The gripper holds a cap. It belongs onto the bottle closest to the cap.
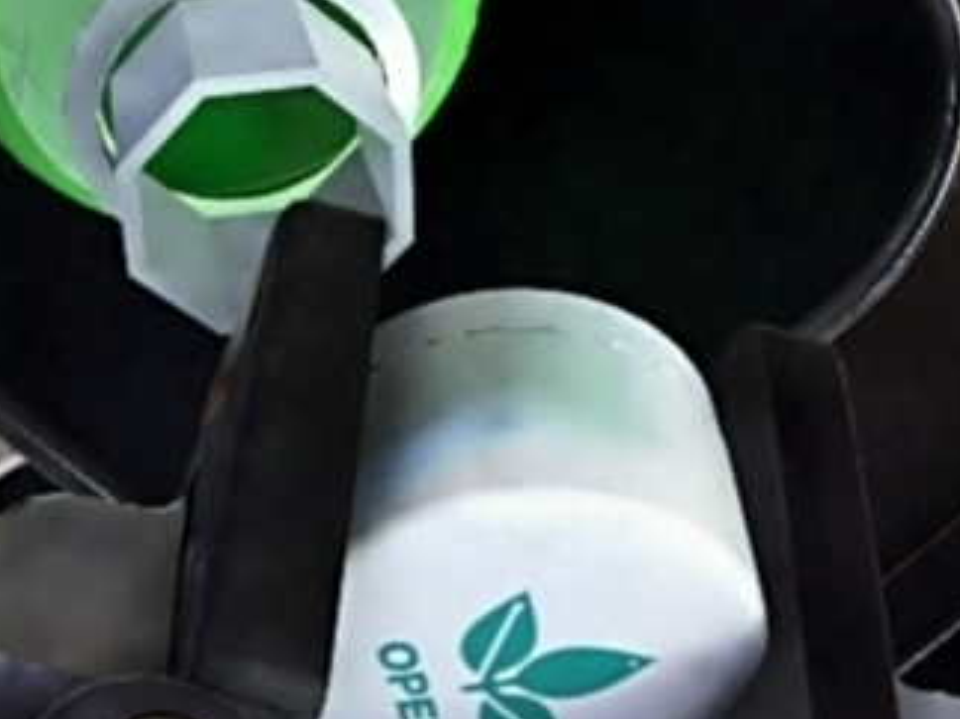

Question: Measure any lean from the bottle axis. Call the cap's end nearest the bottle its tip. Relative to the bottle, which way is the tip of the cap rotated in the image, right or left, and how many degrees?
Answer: Right, 11 degrees
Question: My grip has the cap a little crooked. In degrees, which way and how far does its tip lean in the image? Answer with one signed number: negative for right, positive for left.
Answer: -11°
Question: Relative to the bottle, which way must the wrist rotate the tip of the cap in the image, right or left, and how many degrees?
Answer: Left, 11 degrees
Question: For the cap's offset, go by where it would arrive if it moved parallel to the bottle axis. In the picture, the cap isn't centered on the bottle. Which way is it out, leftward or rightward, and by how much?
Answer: Rightward, 10.1 mm
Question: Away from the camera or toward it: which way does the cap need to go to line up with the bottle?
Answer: toward
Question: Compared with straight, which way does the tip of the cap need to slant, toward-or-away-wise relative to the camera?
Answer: Toward the camera
